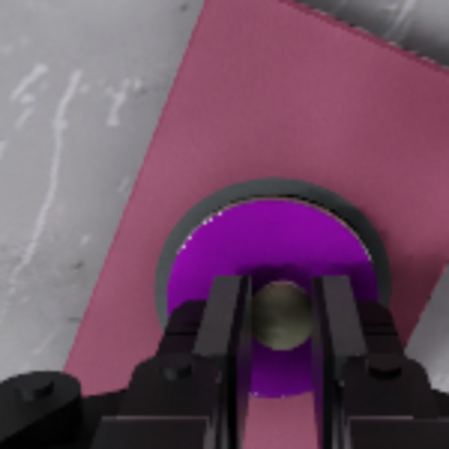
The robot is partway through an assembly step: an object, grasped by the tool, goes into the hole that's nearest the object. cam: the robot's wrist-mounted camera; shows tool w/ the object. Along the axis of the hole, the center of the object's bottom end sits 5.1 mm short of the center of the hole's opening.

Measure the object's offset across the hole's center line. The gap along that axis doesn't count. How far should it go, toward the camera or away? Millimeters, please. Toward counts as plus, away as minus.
-1.3 mm
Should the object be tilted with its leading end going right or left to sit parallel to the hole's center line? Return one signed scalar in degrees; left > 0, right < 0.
3
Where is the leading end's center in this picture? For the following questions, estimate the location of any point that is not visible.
(273, 296)
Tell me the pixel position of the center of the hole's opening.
(273, 292)
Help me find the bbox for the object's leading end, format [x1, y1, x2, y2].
[169, 196, 376, 389]
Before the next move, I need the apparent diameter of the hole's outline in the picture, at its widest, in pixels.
206 px
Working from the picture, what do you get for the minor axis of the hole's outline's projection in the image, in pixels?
190 px
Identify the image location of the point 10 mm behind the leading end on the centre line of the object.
(272, 315)
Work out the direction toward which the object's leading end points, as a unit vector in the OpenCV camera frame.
[-0.01, -0.29, 0.96]
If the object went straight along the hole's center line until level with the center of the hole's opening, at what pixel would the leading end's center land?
(272, 286)
